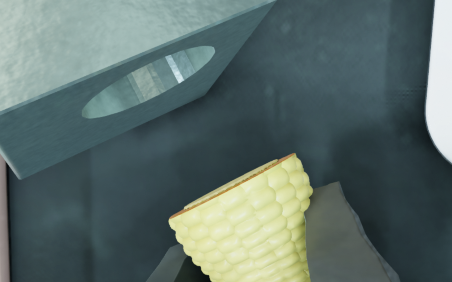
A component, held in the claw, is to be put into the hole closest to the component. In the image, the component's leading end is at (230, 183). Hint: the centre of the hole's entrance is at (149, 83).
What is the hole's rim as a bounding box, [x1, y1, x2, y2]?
[81, 45, 215, 118]

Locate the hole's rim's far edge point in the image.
(157, 95)

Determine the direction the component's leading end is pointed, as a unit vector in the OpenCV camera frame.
[-0.46, -0.88, 0.09]

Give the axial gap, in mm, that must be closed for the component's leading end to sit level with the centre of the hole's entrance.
34.6 mm

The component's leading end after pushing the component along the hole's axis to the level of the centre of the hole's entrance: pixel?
(171, 70)

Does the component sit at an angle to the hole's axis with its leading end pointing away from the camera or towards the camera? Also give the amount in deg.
1 degree towards

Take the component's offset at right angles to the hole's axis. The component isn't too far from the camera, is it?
No, it isn't.

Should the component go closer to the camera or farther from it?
Farther
